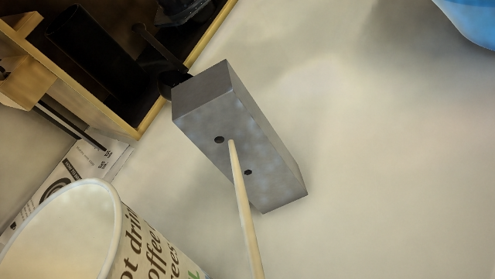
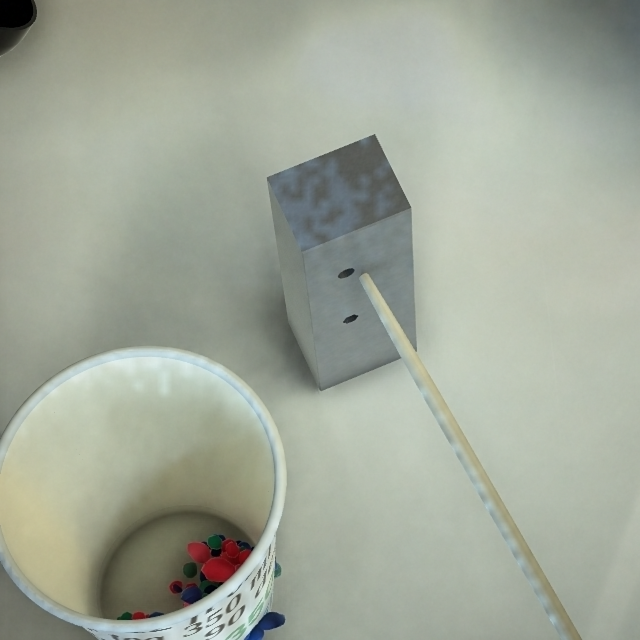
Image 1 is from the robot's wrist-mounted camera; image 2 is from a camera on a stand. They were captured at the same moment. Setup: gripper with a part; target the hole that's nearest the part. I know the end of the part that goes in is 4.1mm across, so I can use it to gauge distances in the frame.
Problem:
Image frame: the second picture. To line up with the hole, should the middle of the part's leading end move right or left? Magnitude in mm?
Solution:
Left, 4.5 mm

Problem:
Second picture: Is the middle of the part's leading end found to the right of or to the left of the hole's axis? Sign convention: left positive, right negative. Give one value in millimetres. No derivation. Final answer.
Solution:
-4.5

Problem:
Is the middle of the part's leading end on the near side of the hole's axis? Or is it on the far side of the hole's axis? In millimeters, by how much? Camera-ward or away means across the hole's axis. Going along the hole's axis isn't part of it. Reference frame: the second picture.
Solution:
Far side, 4.3 mm

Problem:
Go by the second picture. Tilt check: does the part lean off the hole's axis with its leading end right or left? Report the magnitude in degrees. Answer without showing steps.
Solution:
Left, 4 degrees

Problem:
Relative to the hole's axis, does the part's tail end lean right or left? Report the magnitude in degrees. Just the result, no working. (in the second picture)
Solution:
Right, 4 degrees

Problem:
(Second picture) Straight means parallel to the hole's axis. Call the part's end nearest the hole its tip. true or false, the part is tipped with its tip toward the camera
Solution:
false

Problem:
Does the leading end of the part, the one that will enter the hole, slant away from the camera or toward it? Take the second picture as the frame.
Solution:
away
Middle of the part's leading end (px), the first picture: [230, 141]
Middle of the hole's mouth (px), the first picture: [219, 139]
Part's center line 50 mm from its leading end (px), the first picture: [244, 209]
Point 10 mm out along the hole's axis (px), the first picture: [221, 152]
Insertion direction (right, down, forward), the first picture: [-0.16, -0.70, 0.70]
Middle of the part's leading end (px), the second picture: [363, 275]
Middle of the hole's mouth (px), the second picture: [346, 273]
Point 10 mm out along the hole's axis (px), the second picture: [358, 299]
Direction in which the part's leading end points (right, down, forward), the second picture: [-0.43, -0.77, 0.47]
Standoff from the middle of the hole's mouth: 1.4 mm
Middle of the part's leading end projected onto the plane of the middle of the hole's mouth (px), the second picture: [361, 272]
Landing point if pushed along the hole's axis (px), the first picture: [230, 139]
